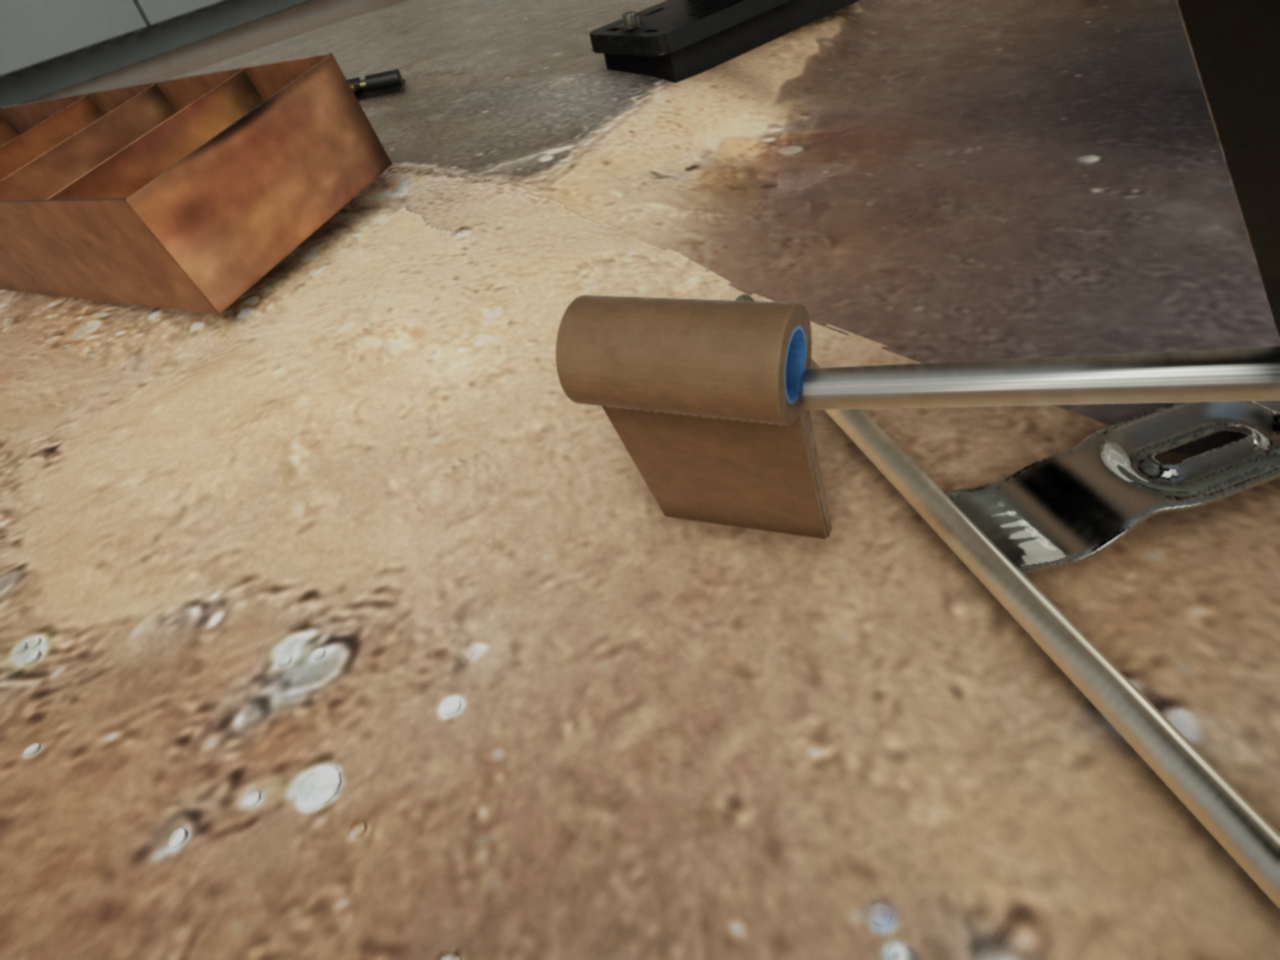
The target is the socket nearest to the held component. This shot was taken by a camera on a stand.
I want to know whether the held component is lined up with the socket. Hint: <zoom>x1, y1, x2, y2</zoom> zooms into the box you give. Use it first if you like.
<zoom>710, 280, 970, 540</zoom>
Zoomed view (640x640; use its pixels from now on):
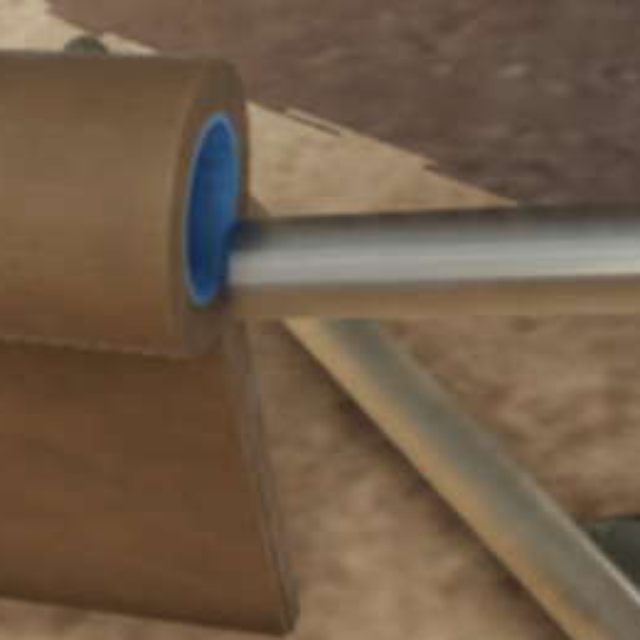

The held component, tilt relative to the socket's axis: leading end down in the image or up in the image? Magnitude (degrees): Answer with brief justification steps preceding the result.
Leading end at (226, 269)
20 mm back along its center line: (509, 260)
If it were straight, that would be at (511, 293)
The difference has a component of 33.1 px up in the image
At about 14.69 px/mm, that's 33.1 / 14.69 = 2.3 mm
Its back end leans asin(2.3 / 20) = 7° that way, so its leading end points down in the image
So: Down, 7°

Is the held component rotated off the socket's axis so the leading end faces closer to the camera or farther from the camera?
Farther
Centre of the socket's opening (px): (211, 209)
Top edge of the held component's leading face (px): (226, 219)
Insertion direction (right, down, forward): [-0.90, -0.13, 0.42]
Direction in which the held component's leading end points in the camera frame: [-0.86, -0.03, 0.51]
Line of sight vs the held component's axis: 71°
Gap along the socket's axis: 1.6 mm
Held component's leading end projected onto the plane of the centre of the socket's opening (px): (204, 268)
